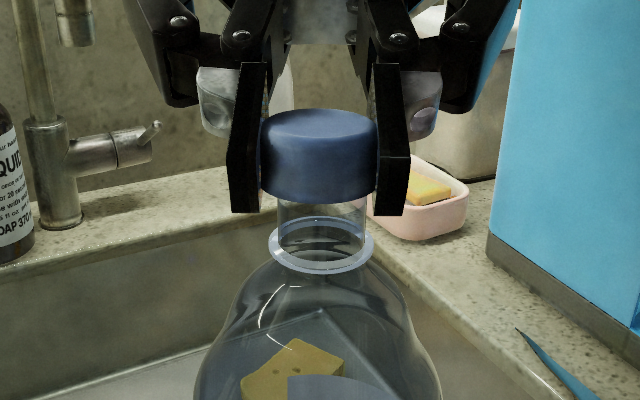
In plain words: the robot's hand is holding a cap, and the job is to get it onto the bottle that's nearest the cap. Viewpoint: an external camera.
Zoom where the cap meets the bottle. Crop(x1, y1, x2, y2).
crop(140, 90, 380, 330)
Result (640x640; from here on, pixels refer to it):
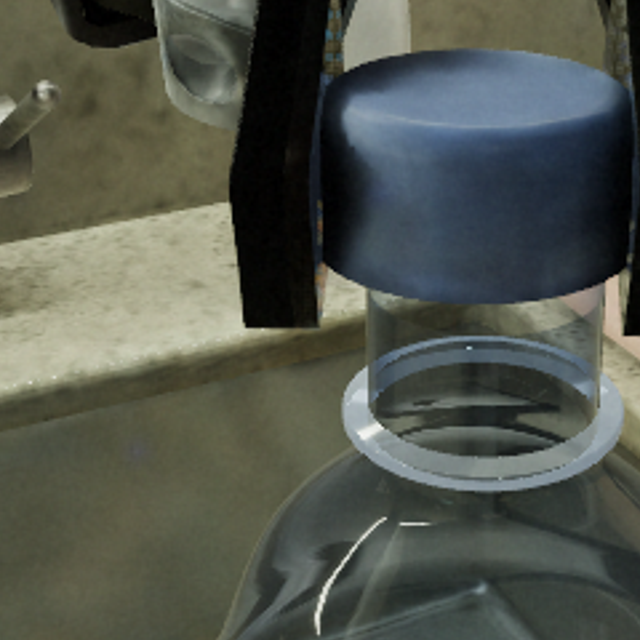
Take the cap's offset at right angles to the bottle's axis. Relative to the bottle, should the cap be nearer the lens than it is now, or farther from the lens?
Farther
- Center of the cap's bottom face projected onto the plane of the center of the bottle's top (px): (471, 410)
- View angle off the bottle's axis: 60°
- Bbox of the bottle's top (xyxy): [343, 329, 624, 471]
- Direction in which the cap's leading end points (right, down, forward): [-0.02, 0.92, 0.39]
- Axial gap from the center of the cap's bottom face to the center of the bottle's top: 19.3 mm
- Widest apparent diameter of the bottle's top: 281 px
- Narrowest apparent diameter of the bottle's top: 142 px
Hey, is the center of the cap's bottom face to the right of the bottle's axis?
No
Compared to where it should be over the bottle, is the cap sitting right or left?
left
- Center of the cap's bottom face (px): (475, 241)
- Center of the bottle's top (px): (483, 395)
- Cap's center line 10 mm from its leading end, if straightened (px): (476, 147)
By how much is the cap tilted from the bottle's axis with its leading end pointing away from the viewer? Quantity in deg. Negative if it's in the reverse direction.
-4
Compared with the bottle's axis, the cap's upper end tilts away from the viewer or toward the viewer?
Away
